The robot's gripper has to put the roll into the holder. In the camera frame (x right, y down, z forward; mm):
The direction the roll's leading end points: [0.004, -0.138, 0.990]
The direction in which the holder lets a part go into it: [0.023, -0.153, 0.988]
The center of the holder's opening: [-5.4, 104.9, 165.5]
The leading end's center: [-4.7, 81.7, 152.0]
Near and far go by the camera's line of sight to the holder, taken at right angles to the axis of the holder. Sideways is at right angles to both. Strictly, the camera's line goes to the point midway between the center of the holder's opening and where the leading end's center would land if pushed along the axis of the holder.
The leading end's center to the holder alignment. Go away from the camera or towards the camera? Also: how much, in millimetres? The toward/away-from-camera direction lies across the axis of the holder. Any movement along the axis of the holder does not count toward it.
25 mm away
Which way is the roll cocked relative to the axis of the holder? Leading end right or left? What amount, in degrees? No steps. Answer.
1° left
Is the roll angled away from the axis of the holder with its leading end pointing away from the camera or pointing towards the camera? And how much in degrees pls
1° away
